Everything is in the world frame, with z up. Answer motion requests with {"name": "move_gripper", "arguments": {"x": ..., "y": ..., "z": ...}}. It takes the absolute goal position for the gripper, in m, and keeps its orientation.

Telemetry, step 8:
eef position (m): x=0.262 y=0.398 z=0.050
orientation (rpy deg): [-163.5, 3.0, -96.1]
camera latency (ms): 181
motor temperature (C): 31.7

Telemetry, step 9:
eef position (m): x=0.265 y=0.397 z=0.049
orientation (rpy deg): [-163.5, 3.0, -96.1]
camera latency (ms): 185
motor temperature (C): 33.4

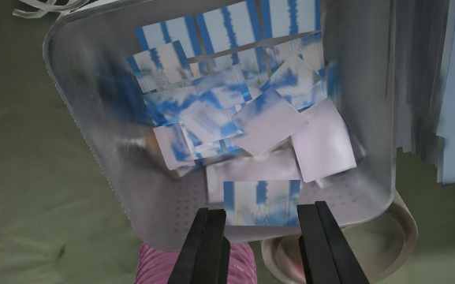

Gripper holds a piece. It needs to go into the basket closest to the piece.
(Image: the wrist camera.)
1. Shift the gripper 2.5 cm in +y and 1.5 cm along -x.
{"name": "move_gripper", "arguments": {"x": 0.250, "y": 0.422, "z": 0.049}}
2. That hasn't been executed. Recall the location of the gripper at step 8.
x=0.262 y=0.398 z=0.050
